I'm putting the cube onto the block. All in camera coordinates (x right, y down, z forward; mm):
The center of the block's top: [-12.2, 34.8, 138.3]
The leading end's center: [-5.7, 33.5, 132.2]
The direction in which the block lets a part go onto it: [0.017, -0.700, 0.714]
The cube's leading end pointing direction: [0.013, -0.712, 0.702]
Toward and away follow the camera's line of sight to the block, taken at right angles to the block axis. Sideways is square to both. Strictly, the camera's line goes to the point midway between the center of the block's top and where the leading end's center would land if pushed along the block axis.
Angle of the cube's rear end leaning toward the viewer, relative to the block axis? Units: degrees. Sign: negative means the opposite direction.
-1
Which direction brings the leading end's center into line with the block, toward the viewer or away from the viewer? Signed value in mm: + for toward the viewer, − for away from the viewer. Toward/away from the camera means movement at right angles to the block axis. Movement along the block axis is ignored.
-5.8
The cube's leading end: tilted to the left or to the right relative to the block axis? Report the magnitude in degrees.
0°
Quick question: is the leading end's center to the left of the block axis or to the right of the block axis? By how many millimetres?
right, 6.1 mm
